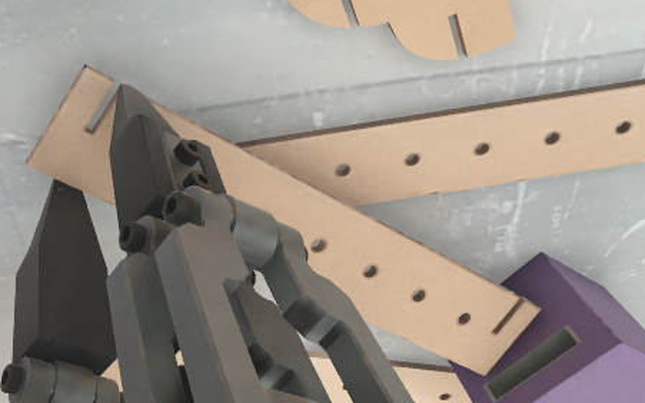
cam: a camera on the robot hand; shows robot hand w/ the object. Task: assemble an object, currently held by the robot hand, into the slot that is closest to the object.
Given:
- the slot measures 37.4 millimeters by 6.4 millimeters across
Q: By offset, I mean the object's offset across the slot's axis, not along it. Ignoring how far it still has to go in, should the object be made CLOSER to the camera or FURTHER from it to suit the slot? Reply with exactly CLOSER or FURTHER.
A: CLOSER
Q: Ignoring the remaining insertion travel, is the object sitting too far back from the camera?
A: Yes.
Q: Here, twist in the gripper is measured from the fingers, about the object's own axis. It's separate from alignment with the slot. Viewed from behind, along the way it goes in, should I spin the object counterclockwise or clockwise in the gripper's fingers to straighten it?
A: clockwise
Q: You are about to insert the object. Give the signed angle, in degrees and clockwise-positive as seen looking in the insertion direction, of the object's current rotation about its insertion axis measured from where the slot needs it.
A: -12°
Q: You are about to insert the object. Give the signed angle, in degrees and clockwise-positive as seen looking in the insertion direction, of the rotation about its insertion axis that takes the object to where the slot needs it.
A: +12°
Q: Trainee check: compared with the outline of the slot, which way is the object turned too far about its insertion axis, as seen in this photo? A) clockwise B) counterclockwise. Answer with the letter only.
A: B
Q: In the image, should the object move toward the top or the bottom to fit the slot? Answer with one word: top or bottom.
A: bottom
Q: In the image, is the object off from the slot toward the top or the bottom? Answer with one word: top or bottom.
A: top
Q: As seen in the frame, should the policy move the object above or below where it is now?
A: Below
